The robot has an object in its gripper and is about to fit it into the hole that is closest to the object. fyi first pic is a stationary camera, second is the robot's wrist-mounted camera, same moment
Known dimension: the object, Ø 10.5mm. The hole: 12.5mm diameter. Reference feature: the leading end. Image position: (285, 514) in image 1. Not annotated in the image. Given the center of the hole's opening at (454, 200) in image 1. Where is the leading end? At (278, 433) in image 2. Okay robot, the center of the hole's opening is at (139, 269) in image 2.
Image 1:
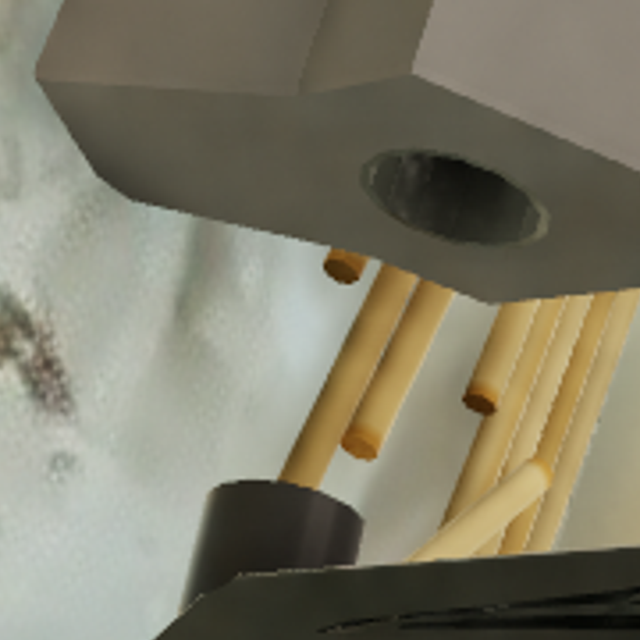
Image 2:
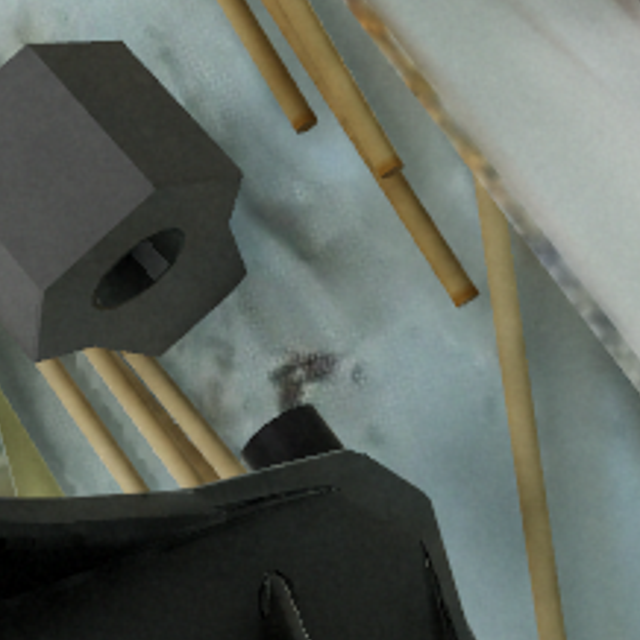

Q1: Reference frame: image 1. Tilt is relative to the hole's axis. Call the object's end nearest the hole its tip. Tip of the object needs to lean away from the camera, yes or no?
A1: No
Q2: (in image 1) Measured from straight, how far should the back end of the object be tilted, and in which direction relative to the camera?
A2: 5°, away from the camera
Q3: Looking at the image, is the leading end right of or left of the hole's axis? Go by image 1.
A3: left
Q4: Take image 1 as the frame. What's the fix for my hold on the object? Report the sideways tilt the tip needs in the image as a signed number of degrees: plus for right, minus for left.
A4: 5°
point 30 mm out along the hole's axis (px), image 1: (330, 608)
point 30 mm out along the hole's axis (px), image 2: (303, 461)
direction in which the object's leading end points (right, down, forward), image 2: [-0.54, -0.72, 0.44]
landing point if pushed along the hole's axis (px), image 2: (147, 281)
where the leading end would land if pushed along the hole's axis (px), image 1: (390, 187)
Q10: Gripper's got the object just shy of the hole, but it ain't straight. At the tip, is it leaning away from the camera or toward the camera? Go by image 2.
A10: Away
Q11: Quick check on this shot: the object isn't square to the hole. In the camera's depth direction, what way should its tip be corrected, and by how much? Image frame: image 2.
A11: Toward the camera, 6°
